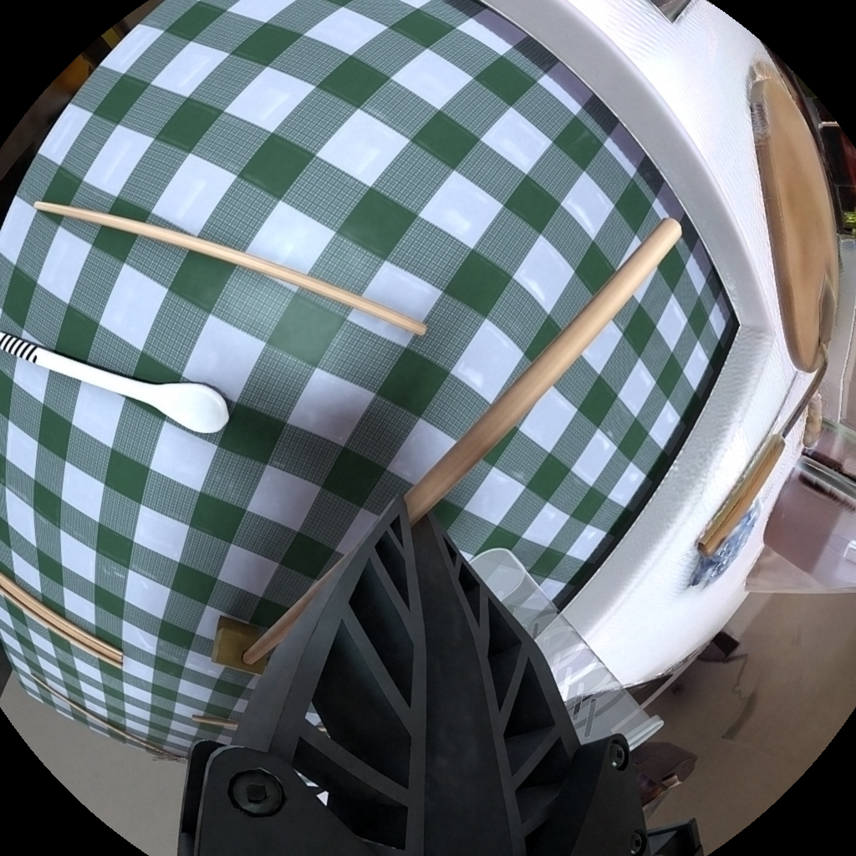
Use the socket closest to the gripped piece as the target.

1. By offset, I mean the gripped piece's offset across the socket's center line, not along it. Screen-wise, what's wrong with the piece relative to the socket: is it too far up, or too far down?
It's too far down on the screen.
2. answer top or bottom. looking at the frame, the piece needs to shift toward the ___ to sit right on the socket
top
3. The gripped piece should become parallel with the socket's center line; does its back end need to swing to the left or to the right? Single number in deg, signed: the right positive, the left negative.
-1
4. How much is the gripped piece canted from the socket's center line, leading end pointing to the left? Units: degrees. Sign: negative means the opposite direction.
1
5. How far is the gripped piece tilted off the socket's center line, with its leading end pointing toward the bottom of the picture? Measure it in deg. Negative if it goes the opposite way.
11
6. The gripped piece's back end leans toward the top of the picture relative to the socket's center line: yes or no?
Yes
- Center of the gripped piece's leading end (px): (247, 659)
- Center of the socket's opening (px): (249, 657)
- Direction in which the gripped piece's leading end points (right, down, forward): [-0.59, 0.68, 0.43]
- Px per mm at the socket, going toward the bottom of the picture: 1.6
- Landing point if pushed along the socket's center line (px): (246, 659)
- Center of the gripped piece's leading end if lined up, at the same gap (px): (250, 657)
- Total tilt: 11°
